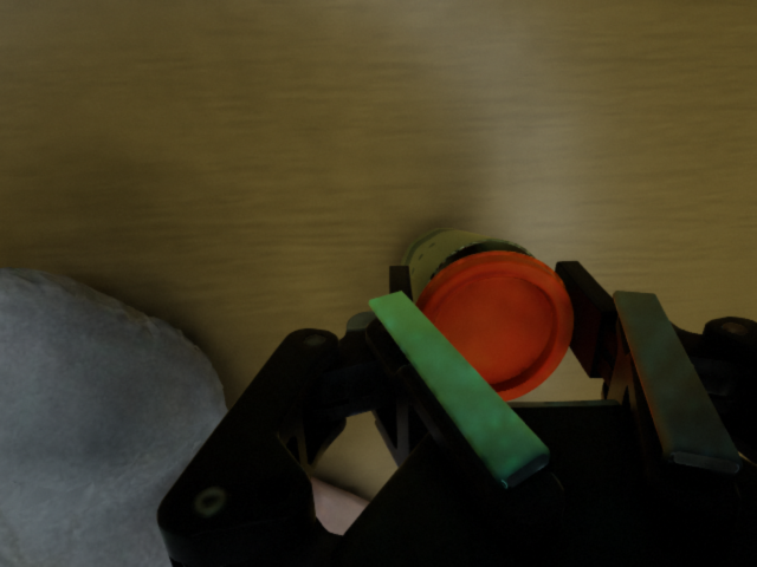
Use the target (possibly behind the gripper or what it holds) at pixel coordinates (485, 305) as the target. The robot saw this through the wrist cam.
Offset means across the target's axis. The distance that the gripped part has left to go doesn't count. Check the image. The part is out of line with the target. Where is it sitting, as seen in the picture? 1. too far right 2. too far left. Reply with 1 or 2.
2
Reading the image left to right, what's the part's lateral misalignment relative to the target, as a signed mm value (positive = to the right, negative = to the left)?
-1.4 mm
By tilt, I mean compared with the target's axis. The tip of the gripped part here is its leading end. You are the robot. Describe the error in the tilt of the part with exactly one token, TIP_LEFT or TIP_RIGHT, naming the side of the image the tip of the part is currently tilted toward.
TIP_RIGHT
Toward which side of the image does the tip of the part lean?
Right
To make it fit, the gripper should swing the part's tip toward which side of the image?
Left
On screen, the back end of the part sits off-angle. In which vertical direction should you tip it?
Up
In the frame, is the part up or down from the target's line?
It's down from the line in the frame.
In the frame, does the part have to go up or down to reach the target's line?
It has to go up in the frame.
